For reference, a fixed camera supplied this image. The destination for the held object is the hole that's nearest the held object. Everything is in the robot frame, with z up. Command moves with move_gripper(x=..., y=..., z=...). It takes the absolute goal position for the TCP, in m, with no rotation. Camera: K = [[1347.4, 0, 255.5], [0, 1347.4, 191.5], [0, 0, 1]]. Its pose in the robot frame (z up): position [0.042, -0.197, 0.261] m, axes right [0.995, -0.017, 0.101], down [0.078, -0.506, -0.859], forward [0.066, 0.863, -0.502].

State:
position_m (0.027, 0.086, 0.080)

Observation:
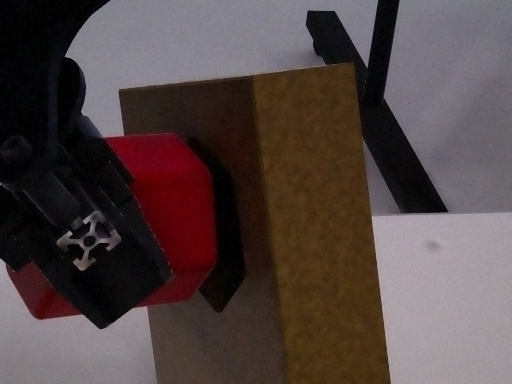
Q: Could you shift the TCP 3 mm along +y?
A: move_gripper(x=0.027, y=0.089, z=0.080)

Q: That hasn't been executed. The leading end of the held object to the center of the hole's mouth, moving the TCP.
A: move_gripper(x=0.032, y=0.088, z=0.077)
